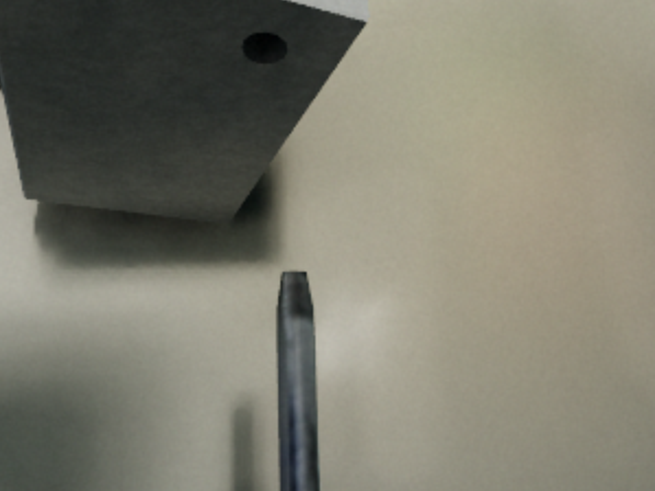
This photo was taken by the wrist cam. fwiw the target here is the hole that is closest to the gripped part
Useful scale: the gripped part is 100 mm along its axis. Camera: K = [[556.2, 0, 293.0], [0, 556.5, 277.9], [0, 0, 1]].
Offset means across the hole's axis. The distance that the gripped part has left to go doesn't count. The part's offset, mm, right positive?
3.8 mm
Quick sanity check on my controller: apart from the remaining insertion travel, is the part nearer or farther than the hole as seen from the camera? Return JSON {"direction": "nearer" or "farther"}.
{"direction": "farther"}
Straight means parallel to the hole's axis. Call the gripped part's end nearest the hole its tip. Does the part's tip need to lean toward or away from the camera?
It needs to lean away from the camera.
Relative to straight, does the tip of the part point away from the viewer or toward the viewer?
toward
